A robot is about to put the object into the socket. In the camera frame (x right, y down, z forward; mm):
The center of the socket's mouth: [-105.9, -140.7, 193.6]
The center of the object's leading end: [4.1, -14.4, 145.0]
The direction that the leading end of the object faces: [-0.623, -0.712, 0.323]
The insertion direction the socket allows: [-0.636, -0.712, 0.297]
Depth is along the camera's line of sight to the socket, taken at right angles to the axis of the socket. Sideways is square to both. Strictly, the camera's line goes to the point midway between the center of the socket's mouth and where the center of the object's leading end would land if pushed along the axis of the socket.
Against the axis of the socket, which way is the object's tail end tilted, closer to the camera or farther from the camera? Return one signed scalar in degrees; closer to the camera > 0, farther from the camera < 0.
2
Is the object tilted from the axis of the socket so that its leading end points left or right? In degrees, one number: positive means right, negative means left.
0
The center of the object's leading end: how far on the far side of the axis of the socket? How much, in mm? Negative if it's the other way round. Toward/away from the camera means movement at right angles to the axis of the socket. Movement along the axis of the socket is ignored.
3.3
